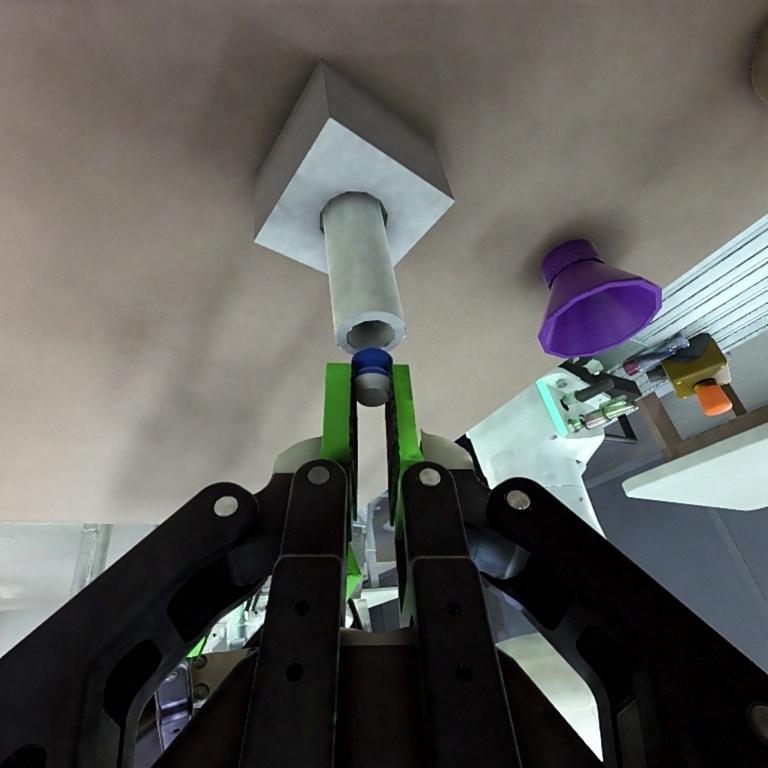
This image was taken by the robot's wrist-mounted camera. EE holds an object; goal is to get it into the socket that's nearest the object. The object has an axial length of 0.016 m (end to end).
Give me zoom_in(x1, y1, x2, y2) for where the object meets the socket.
zoom_in(290, 290, 420, 420)
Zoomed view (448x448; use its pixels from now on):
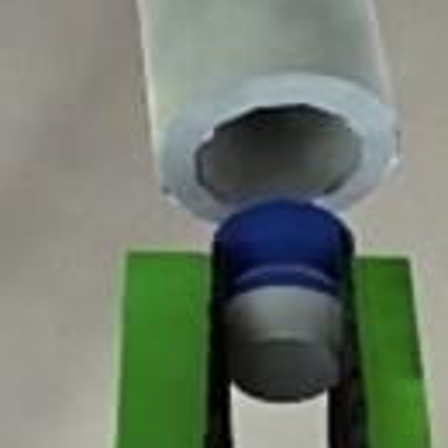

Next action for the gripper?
Swing the object's tail end 6 degrees right and 6 degrees to the far side, pivoting on its leading end. Shift the object 0.6 mm right and 5.1 mm to the near side. Then push it straight in.
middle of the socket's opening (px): [279, 159]
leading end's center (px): [283, 229]
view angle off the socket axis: 52 degrees
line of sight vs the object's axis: 48 degrees
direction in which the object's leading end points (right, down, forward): [-0.02, -0.79, 0.62]
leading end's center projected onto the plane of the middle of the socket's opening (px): [278, 194]
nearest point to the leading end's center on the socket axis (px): [284, 195]
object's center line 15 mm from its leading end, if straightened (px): [304, 371]
